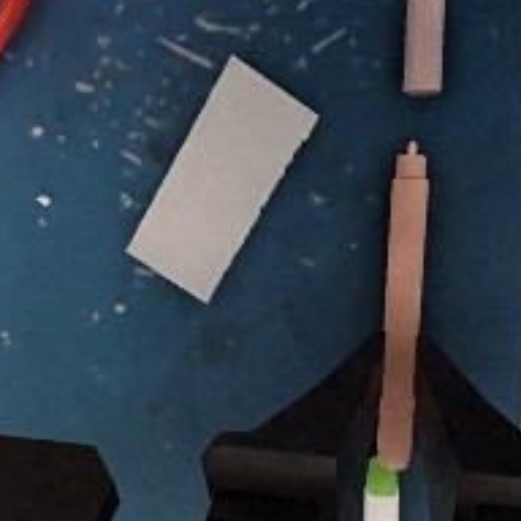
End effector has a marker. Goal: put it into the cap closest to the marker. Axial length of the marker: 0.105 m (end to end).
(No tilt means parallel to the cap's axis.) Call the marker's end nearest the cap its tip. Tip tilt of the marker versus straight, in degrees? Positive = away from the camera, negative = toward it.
+6.5°
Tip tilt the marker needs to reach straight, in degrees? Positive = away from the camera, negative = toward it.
-6.5°
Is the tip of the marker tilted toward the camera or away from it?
away
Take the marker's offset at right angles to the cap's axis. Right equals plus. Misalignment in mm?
-2.2 mm
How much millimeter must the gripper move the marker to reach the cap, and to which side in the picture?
2.2 mm to the right
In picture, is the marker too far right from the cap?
No
